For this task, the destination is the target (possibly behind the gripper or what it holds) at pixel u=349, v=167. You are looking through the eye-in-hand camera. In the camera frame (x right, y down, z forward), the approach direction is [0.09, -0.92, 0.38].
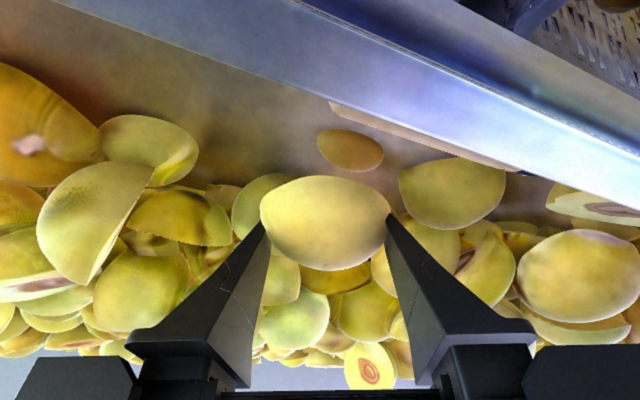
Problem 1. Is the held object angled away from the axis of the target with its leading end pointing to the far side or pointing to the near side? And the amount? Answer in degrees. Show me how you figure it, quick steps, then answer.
Leading end at (326, 213)
20 mm back along its center line: (328, 248)
If it were straight, that would be at (323, 251)
The difference has a component of 2.1 px to the near side
At about 0.48 px/mm, that's 2.1 / 0.48 = 4.4 mm
Its tail end leans asin(4.4 / 20) = 13° that way, so its leading end points to the far side
Answer: Far side, 13°
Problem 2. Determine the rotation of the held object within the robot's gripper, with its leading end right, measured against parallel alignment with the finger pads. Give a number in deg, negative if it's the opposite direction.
-2
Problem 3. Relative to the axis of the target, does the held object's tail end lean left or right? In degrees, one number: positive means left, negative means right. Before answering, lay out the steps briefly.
Leading end at (326, 213)
20 mm back along its center line: (328, 248)
If it were straight, that would be at (323, 251)
The difference has a component of 5.3 px right
At about 2.01 px/mm, that's 5.3 / 2.01 = 2.6 mm
Its tail end leans asin(2.6 / 20) = 7° that way, so its leading end points left
Answer: -7
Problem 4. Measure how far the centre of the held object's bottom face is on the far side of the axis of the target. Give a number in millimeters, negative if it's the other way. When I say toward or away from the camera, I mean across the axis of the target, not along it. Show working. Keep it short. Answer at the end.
Leading end at (326, 213), target at (349, 167)
Gap along the axis ≈ 26.8 mm
Pushed straight on, it lands at (330, 168)
Its miss has a component of 3.0 px to the far side
Scale that way ≈ 0.86 px/mm
Offset = 3.0 / 0.86 = 3.5 mm
Answer: +3.5
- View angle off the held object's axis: 58°
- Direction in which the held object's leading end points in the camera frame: [-0.04, -0.82, 0.57]
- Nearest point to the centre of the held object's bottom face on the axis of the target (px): (346, 213)
